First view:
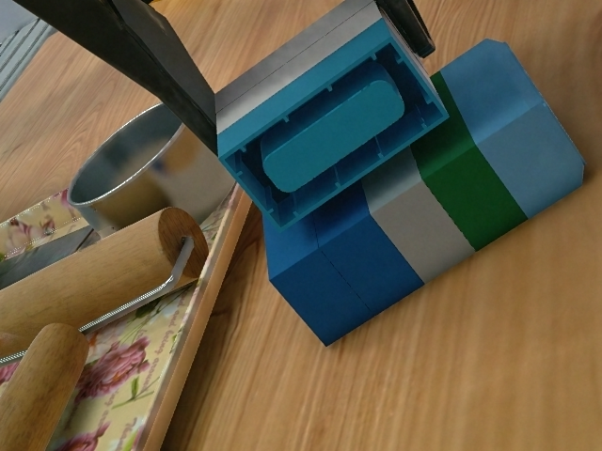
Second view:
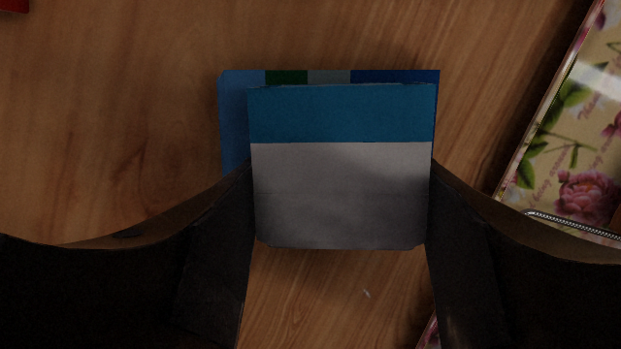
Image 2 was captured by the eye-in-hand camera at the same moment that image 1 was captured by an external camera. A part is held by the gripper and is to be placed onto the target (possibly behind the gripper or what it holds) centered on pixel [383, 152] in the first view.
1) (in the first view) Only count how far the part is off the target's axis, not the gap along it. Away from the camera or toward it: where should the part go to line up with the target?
Toward it
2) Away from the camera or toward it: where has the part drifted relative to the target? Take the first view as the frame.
Away from it
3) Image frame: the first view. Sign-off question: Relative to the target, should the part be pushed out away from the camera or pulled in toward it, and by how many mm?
In toward the camera, 4.4 mm
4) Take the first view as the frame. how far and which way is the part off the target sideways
5.7 mm left
